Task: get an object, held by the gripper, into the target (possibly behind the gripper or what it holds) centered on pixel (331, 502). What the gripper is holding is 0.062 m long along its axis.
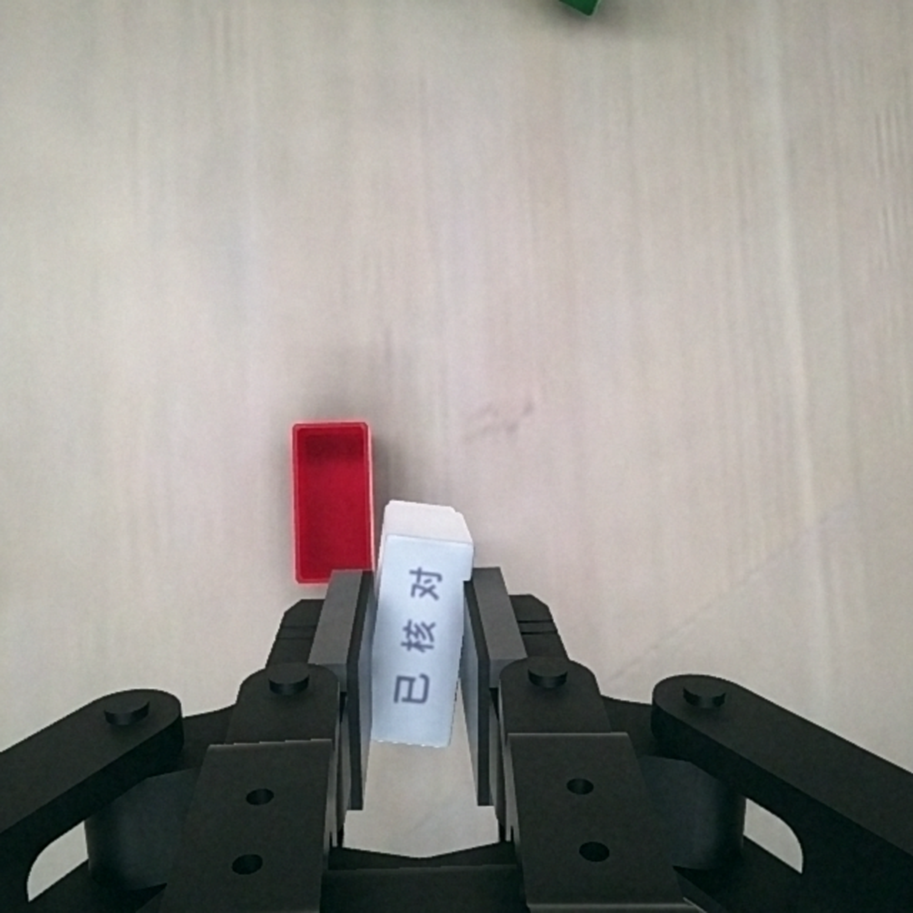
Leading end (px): [412, 578]
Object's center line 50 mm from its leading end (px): [416, 626]
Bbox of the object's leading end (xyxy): [370, 499, 454, 656]
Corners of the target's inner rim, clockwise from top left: [295, 427], [363, 425], [368, 577], [299, 580]
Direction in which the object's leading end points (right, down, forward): [-0.06, -0.03, 1.00]
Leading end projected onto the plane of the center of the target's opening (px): [412, 577]
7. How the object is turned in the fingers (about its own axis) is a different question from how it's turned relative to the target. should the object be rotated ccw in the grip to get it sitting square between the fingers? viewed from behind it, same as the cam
yes
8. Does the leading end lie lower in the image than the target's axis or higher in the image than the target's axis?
Lower
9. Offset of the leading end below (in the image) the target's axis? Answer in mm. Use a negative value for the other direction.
17.3
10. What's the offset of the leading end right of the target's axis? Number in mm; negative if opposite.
18.6
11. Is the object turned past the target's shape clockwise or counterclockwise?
clockwise
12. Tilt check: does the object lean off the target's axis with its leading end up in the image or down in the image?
Up
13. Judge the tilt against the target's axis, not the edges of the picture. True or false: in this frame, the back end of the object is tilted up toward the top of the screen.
False
